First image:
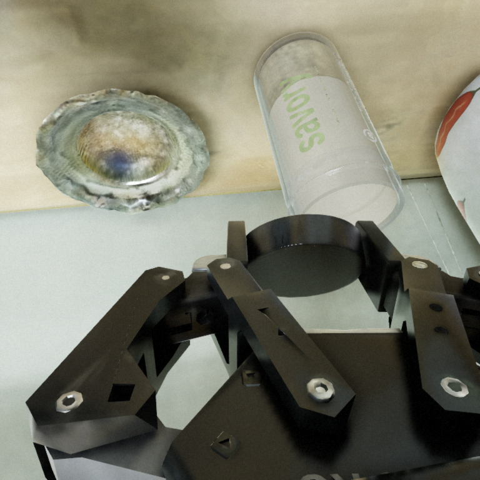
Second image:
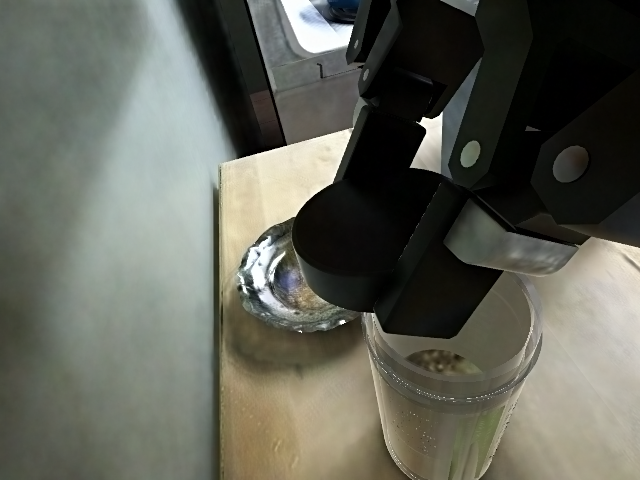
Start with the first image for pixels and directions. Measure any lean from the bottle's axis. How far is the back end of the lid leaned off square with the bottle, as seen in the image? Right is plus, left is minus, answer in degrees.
-7°
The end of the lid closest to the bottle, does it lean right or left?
It leans right.
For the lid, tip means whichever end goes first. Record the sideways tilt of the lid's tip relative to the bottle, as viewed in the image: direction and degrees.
Right, 7°
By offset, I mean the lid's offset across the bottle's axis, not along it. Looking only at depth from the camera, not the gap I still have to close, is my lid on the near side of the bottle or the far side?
It's on the far side.
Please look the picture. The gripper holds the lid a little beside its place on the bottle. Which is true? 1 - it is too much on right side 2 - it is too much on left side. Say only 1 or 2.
2
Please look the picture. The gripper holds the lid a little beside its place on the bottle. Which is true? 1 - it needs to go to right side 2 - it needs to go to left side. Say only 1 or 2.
1
